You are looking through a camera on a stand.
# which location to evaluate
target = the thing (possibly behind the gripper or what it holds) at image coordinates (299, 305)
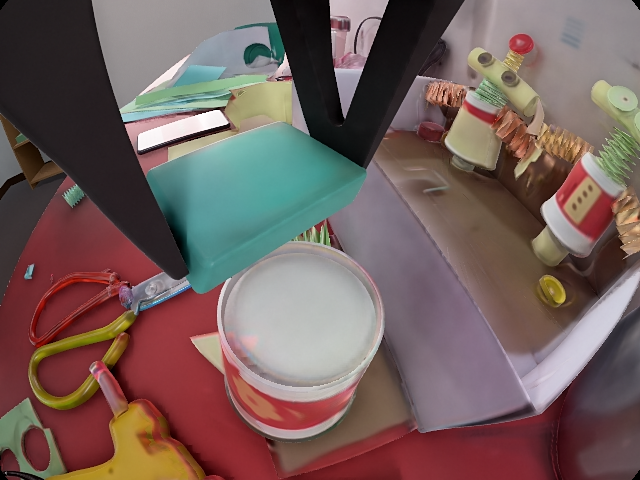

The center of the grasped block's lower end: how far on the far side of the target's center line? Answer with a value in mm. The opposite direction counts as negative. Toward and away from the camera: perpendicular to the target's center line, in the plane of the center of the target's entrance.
16.9
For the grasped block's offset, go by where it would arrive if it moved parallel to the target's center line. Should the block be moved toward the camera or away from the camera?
toward the camera
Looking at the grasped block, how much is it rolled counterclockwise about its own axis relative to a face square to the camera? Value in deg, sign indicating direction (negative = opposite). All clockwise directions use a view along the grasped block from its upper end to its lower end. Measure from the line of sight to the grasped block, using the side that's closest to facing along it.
26.1
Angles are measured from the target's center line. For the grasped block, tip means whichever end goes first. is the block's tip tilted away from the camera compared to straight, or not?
yes
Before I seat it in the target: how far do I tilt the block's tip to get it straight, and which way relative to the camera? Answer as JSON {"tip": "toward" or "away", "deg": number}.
{"tip": "toward", "deg": 1.7}
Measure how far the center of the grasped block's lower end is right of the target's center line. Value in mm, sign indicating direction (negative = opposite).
-12.8
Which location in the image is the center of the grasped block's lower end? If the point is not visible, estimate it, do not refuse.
(242, 197)
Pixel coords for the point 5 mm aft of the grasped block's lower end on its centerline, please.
(240, 182)
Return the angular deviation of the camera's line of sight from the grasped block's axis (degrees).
51.4 degrees
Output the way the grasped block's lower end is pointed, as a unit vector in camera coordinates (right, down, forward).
[-0.08, 0.66, 0.74]
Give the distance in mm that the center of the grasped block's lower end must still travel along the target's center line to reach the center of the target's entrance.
29.9 mm
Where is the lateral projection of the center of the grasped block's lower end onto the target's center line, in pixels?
(299, 238)
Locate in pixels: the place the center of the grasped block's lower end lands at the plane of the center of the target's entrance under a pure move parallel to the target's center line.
(255, 267)
